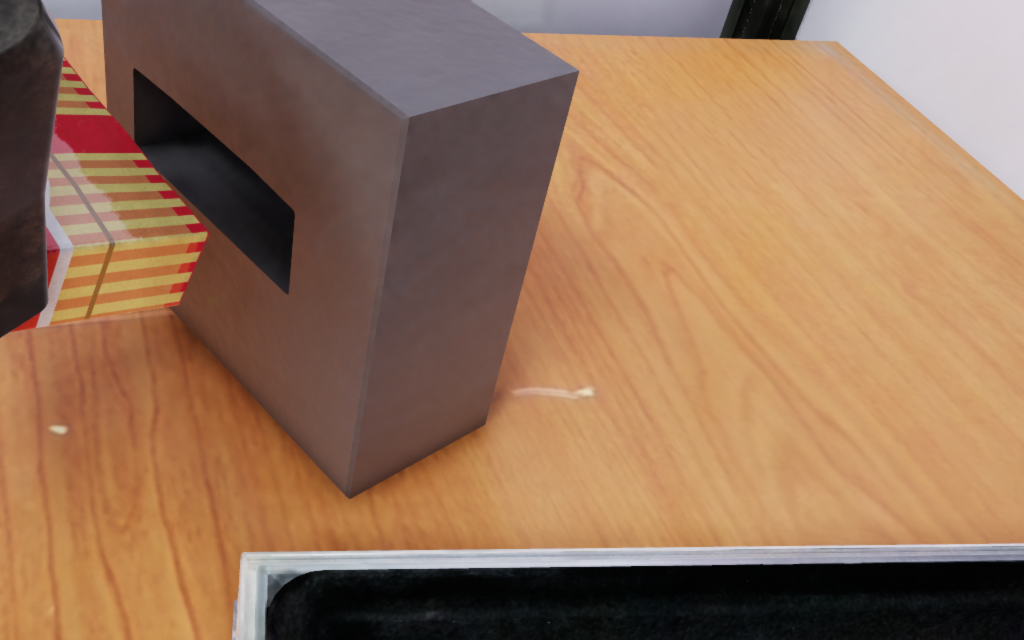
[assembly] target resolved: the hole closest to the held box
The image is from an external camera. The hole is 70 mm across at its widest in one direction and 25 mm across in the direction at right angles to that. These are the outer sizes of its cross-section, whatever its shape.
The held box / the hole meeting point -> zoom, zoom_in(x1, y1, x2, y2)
zoom_in(0, 0, 530, 530)
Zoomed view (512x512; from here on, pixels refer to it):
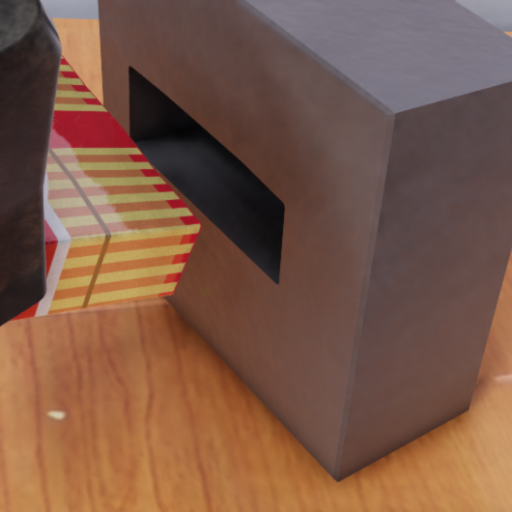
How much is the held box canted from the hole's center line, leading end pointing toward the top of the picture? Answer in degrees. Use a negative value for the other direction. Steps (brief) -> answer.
Leading end at [113, 165]
10 mm back along its center line: [72, 166]
If it were straight, that would be at [71, 176]
The difference has a component of 8.4 px toward the top of the picture
At about 4.68 px/mm, that's 8.4 / 4.68 = 1.8 mm
Its rear end leans asin(1.8 / 10) = 10° that way, so its leading end points toward the bottom of the picture
Answer: -10
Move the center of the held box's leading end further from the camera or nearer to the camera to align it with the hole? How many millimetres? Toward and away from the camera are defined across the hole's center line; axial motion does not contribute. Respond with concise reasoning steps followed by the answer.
Leading end at [113, 165], hole at [200, 169]
Gap along the axis ≈ 23.3 mm
Pushed straight in, it lands at [204, 141]
Its miss has a component of 12.8 px nearer to the camera
Scale that way ≈ 1.87 px/mm
Offset = 12.8 / 1.87 = 6.8 mm
Answer: 6.8 mm further
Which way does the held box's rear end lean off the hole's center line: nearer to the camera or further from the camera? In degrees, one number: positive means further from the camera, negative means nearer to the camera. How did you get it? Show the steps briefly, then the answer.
If it were straight, the held box would be seen about 68° from end-on
It's seen about 58° from end-on
Its rear end leans 68 - 58 = 10° nearer to the camera, so its leading end points further from the camera
Answer: -10
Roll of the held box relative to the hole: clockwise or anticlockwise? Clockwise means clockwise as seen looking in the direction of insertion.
Clockwise
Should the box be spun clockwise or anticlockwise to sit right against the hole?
anticlockwise
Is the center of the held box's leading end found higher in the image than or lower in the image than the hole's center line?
Higher
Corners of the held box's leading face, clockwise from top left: [56, 42], [205, 223], [175, 295], [35, 114]
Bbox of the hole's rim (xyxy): [127, 60, 285, 286]
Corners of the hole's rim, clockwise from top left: [127, 60], [285, 200], [278, 286], [130, 143]
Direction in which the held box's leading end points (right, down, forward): [0.61, -0.15, 0.78]
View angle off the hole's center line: 64°
